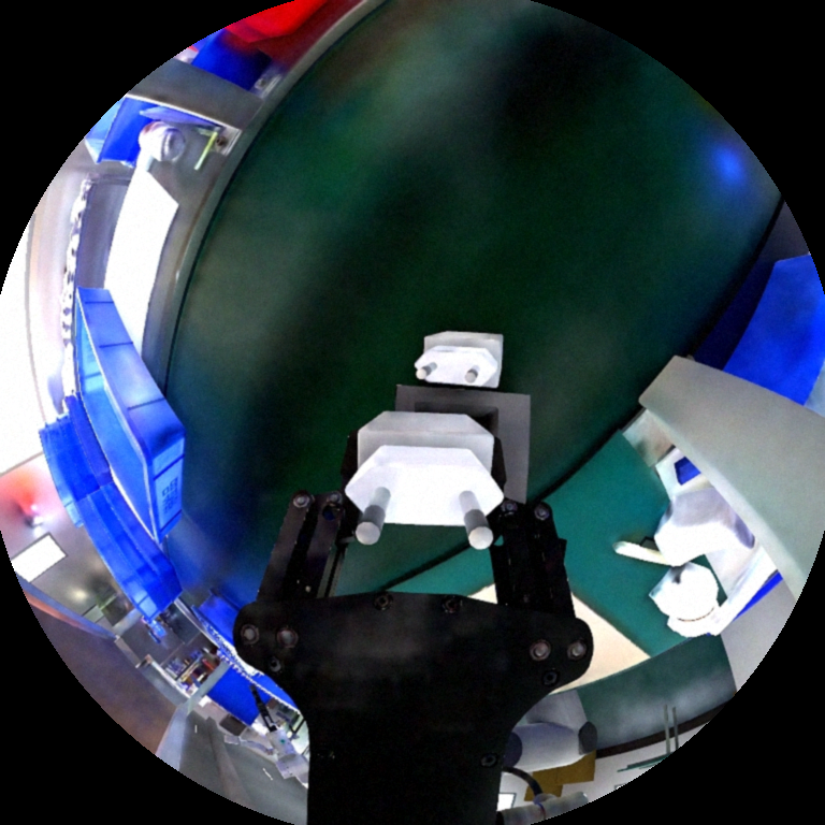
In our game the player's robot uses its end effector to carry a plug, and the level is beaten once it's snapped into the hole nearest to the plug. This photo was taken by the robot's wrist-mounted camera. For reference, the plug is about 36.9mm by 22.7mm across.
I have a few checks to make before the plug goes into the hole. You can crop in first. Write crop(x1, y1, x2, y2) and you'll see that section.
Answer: crop(210, 240, 600, 630)
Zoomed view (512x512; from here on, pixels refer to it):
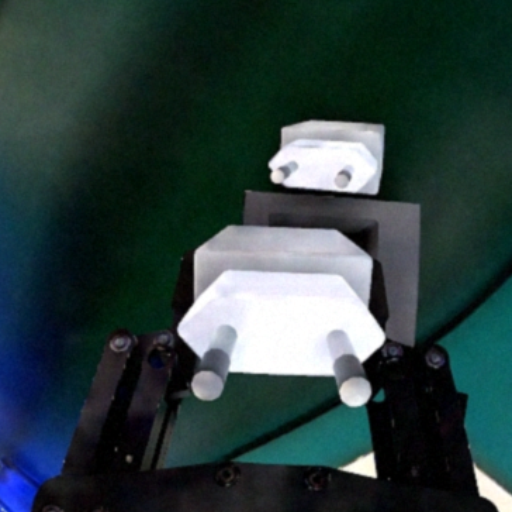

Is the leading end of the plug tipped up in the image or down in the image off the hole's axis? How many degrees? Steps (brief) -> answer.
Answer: Leading end at [281, 261]
50 mm back along its center line: [281, 307]
If it were straight, that would be at [283, 246]
The difference has a component of 60.9 px down in the image
At about 4.95 px/mm, that's 60.9 / 4.95 = 12.3 mm
Its tail end leans asin(12.3 / 50) = 14° that way, so its leading end points up in the image
Answer: up, 14°

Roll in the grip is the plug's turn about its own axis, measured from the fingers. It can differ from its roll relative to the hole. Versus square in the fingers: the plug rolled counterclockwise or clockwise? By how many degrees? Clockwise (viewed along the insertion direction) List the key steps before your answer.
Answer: Across its leading end, its midline runs from [225, 258] to [336, 263]
Square in the fingers, that would run from [225, 258] to [336, 264]
So it's rolled about 0°
Answer: 0°

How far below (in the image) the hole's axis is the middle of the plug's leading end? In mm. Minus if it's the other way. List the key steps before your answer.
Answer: Leading end at [281, 261], hole at [322, 252]
Gap along the axis ≈ 7.4 mm
Pushed straight in, it lands at [281, 262]
Its miss has a component of 10.5 px down in the image
Scale that way ≈ 2.86 px/mm
Offset = 10.5 / 2.86 = 3.7 mm
Answer: 3.7

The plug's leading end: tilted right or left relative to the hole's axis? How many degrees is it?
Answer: 0°

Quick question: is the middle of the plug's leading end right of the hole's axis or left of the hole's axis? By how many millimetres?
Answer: left, 14.6 mm

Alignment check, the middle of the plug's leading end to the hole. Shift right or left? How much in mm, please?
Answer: right, 14.6 mm
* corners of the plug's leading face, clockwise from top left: [226, 224], [338, 229], [334, 296], [225, 291]
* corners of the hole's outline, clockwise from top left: [268, 212], [378, 219], [375, 291], [263, 284]
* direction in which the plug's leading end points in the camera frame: [0.04, -0.10, 0.99]
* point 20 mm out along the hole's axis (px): [330, 246]
